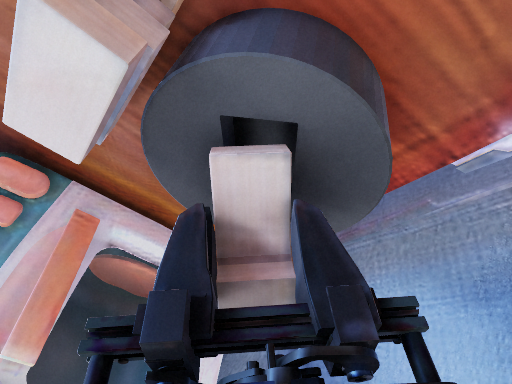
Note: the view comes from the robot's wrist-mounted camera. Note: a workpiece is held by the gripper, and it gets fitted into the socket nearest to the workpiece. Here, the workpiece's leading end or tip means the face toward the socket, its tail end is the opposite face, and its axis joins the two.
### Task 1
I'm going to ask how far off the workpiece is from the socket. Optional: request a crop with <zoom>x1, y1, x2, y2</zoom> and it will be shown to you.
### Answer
<zoom>110, 40, 370, 300</zoom>
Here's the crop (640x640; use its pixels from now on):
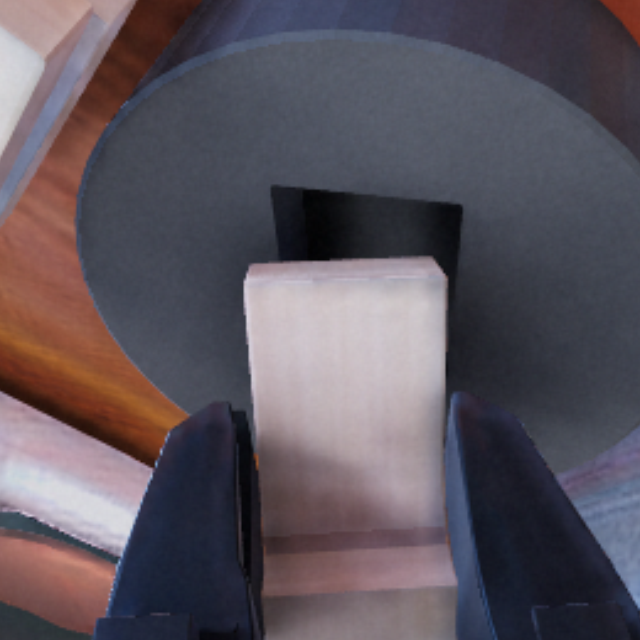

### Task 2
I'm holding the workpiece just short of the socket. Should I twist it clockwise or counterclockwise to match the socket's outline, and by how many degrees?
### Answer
Clockwise, 2 degrees.

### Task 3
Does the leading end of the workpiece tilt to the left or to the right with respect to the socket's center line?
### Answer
Left

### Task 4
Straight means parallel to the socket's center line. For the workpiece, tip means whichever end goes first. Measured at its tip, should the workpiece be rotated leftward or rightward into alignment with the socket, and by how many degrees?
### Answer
Rightward, 9°

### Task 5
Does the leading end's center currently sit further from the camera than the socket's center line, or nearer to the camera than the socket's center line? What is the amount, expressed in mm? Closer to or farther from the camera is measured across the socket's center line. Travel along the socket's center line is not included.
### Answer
Further, 5 mm

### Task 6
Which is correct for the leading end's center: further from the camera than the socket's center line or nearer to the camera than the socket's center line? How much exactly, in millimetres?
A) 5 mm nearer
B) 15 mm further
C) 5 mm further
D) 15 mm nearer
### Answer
C

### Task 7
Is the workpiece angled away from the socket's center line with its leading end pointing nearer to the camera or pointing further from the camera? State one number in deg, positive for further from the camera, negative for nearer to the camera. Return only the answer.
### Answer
31

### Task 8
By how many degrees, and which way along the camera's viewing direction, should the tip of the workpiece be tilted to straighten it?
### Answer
31° toward the camera

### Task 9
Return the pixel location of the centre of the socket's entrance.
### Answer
[367, 330]

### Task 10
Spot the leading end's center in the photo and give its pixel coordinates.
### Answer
[347, 428]

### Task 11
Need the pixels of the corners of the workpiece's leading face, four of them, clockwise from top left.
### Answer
[249, 262], [433, 255], [430, 567], [274, 577]

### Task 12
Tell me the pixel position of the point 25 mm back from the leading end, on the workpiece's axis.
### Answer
[356, 501]

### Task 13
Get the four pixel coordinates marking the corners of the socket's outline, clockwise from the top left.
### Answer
[269, 184], [463, 204], [440, 439], [300, 418]

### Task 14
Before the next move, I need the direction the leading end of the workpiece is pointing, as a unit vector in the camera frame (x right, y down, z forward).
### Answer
[-0.07, -0.36, 0.93]

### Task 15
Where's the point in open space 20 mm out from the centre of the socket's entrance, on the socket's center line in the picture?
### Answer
[345, 415]

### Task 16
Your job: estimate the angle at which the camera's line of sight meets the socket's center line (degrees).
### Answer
47 deg

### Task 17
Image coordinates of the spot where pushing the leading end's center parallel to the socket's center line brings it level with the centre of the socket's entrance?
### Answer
[368, 349]
